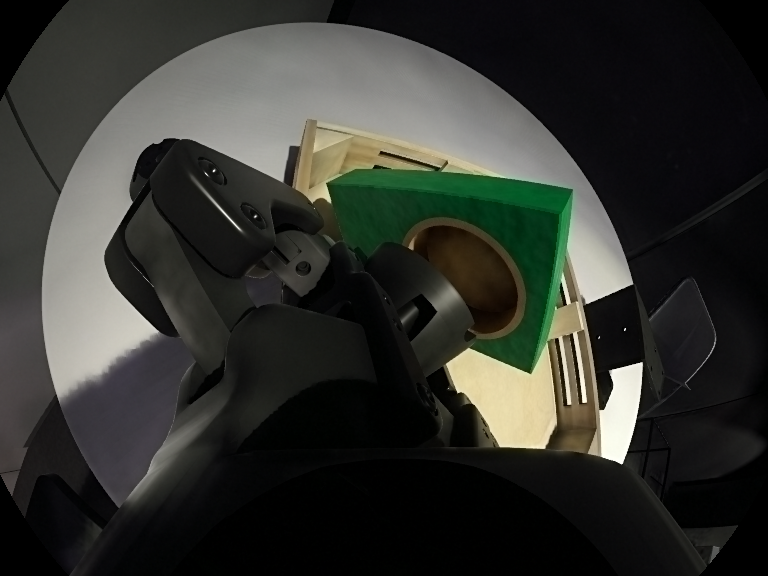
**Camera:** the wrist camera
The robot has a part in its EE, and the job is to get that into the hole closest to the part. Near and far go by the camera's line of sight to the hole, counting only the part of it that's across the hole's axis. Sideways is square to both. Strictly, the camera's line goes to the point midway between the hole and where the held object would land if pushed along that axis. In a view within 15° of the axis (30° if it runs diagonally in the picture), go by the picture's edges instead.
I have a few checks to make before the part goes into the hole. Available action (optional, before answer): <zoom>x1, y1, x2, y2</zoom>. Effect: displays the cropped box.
<zoom>320, 140, 560, 380</zoom>
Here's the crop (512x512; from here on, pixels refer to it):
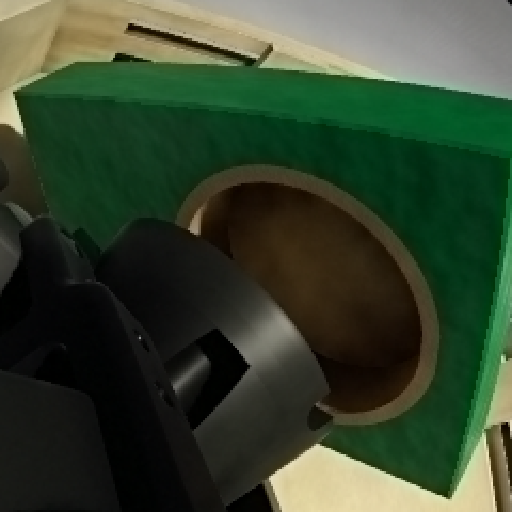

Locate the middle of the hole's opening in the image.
(294, 308)

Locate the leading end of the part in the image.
(218, 337)

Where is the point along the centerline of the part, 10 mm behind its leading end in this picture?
(186, 367)

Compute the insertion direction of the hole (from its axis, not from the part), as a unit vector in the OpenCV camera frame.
[0.65, -0.56, 0.51]

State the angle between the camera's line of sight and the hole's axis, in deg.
48

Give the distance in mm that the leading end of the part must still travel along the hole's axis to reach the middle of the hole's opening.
19.0 mm

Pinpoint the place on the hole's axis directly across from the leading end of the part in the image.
(248, 358)

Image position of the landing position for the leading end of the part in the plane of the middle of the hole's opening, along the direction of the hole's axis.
(265, 289)

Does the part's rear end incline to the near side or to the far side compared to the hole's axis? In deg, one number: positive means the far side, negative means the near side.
14

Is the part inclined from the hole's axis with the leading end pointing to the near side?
yes

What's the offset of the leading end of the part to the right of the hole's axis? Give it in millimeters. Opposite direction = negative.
-7.8

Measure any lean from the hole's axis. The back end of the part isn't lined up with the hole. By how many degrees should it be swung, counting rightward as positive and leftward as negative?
+2°

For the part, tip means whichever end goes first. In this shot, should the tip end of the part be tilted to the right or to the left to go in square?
It should be tilted to the left.

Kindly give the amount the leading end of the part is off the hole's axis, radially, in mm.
8.1
